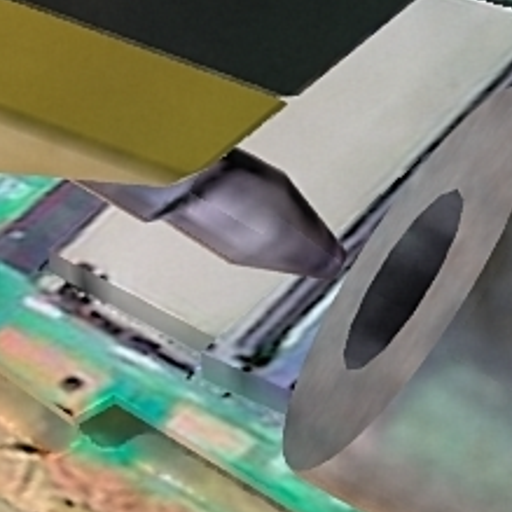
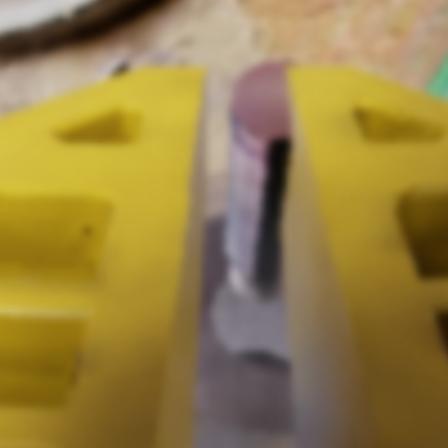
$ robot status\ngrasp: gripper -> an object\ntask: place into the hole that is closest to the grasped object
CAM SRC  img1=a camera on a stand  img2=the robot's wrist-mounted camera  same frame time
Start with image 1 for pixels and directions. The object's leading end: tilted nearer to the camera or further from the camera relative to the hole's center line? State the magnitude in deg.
further, 5°
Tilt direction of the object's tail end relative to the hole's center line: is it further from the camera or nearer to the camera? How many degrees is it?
nearer, 5°
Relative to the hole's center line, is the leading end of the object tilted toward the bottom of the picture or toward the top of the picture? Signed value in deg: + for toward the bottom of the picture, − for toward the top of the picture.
1
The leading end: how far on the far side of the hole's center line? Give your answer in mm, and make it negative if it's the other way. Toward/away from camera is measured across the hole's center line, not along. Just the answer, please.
-1
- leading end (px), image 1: (337, 265)
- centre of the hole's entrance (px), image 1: (401, 280)
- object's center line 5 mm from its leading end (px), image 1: (264, 222)
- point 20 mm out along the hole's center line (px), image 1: (102, 110)
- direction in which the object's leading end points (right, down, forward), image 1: [0.87, 0.45, 0.19]
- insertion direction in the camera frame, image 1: [0.88, 0.47, 0.10]
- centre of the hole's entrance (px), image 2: (275, 314)
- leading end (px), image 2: (261, 296)
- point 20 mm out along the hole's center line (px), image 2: (299, 214)
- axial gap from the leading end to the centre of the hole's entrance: 4 mm
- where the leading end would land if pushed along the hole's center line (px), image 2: (257, 314)
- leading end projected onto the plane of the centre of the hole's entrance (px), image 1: (396, 299)
